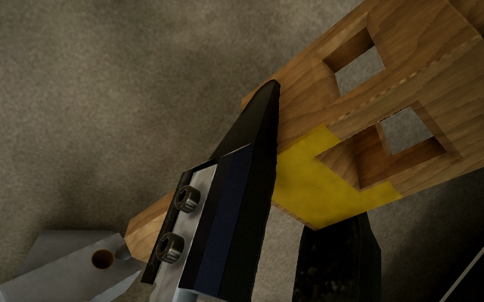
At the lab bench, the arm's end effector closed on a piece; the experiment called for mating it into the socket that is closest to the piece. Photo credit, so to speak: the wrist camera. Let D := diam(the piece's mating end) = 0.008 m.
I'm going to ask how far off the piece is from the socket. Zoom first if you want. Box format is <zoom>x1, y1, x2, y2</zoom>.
<zoom>50, 200, 150, 300</zoom>
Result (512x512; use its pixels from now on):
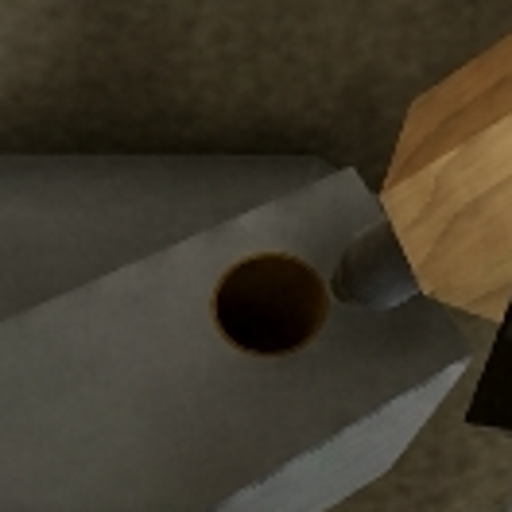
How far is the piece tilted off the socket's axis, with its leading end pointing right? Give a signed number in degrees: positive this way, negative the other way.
-13.8
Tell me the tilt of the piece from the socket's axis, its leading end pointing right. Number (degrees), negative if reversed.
-13.8
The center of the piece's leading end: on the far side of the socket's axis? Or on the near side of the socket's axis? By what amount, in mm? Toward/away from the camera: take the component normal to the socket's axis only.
Far side, 4.0 mm
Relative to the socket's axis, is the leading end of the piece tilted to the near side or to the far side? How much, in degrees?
Far side, 6.9°
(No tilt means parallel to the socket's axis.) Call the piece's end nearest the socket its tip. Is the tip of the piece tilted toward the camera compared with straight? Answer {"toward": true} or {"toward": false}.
{"toward": false}
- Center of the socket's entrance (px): (270, 303)
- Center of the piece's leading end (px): (350, 284)
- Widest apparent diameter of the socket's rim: 107 px
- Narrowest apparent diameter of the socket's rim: 95 px
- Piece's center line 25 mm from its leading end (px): (473, 212)
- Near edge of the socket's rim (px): (243, 346)
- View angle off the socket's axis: 29.7°
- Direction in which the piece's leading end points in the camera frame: [-0.69, 0.46, 0.56]
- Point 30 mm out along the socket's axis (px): (365, 142)
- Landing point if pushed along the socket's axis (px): (342, 295)
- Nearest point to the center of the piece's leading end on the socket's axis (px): (277, 292)
